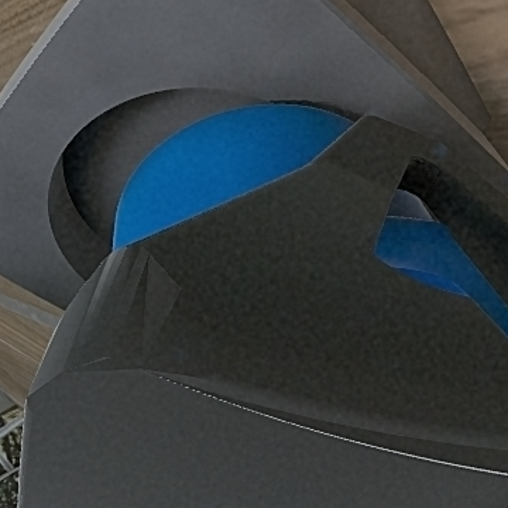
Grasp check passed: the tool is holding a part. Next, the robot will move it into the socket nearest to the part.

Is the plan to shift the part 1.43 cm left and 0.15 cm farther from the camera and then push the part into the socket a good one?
No. Swing the part's back end 3 deg left and 2 deg closer to the camera, pivoting on its leading end. Then make that move, and guide it straight in.
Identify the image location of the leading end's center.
[261, 223]
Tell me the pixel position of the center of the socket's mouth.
[198, 223]
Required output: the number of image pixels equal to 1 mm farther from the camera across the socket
3.3
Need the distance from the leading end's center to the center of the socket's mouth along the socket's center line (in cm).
0.34 cm
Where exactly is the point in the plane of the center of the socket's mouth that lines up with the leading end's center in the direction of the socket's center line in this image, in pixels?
[260, 213]
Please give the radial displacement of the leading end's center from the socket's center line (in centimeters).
1.44 cm
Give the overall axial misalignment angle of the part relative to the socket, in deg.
4 deg
